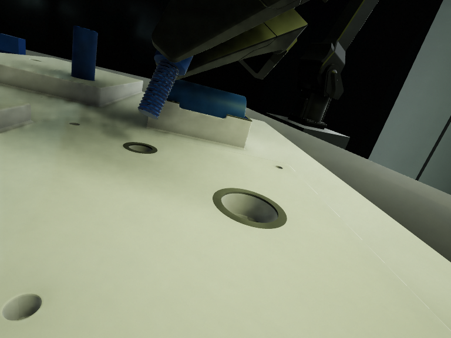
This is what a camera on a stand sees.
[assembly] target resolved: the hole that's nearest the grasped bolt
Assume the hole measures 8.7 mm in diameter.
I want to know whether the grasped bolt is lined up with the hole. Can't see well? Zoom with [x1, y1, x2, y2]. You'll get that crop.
[60, 20, 240, 200]
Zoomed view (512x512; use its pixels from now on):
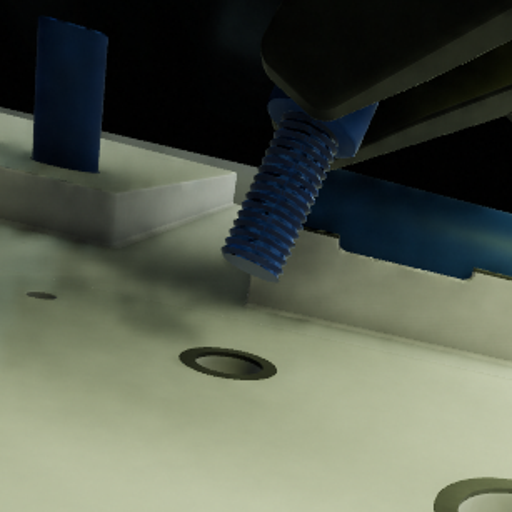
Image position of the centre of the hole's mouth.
(229, 362)
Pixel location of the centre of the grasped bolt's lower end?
(249, 267)
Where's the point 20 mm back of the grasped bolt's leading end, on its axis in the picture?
(310, 132)
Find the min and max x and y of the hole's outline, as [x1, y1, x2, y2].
[194, 351, 262, 374]
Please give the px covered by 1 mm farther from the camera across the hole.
2.3
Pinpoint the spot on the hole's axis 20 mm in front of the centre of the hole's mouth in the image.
(251, 212)
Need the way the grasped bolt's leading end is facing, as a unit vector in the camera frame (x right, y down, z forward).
[-0.37, 0.92, -0.13]
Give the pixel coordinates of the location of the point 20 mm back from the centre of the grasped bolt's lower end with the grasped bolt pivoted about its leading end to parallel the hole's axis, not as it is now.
(273, 103)
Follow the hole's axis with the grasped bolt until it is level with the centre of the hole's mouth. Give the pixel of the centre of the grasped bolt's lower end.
(235, 363)
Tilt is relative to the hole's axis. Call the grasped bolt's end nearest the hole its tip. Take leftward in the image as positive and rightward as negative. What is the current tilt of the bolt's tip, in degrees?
15°
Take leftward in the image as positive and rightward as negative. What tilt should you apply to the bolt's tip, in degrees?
-15°
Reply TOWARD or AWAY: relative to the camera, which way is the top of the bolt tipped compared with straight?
AWAY
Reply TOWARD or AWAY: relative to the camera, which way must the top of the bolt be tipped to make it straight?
TOWARD
